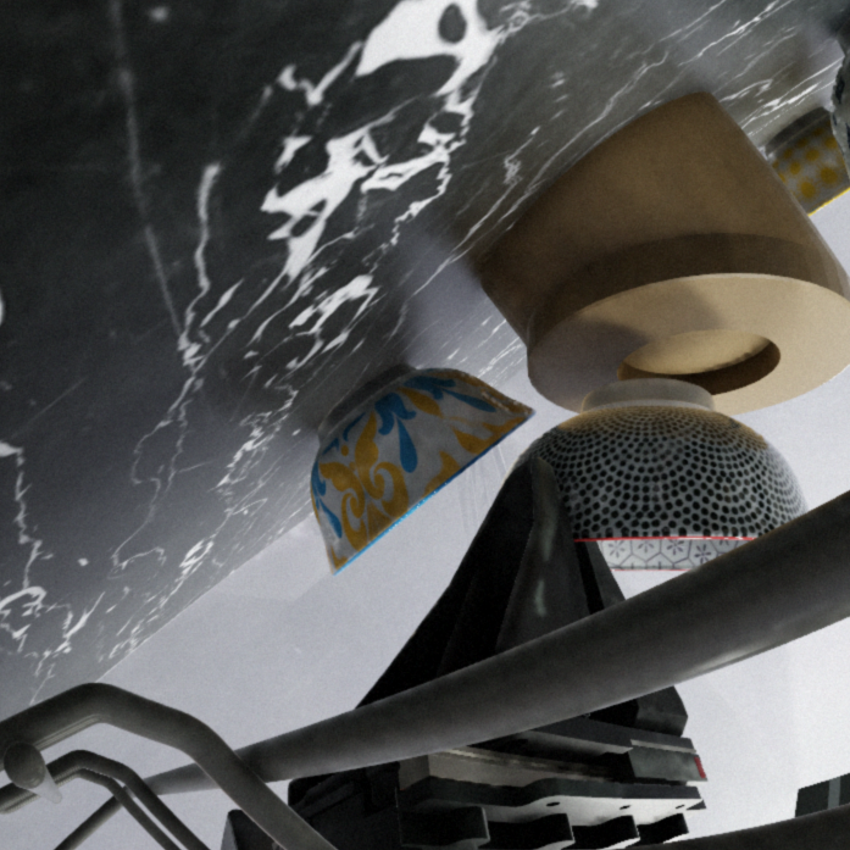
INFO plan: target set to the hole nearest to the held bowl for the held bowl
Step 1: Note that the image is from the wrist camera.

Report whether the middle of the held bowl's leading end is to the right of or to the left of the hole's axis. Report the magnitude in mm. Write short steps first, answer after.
Leading end at [648, 402], hole at [699, 368]
Gap along the axis ≈ 13.9 mm
Pushed straight in, it lands at [644, 368]
Its miss has a component of 54.3 px to the left
Scale that way ≈ 2.61 px/mm
Offset = 54.3 / 2.61 = 20.8 mm
Answer: left, 20.8 mm
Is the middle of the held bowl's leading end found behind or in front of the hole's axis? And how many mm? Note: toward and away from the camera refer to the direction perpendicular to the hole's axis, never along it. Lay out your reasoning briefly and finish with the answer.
Leading end at [648, 402], hole at [699, 368]
Gap along the axis ≈ 13.9 mm
Pushed straight in, it lands at [644, 368]
Its miss has a component of 6.6 px toward the viewer
Scale that way ≈ 1.04 px/mm
Offset = 6.6 / 1.04 = 6.3 mm
Answer: in front, 6.3 mm
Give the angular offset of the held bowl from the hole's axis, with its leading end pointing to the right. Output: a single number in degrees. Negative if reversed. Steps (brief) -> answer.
Leading end at [648, 402]
50 mm back along its center line: [650, 537]
If it were straight, that would be at [661, 537]
The difference has a component of 11.0 px to the left
At about 2.86 px/mm, that's 11.0 / 2.86 = 3.8 mm
Its back end leans asin(3.8 / 50) = 4° that way, so its leading end points to the right
Answer: 4
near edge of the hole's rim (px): [698, 330]
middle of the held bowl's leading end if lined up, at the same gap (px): [704, 401]
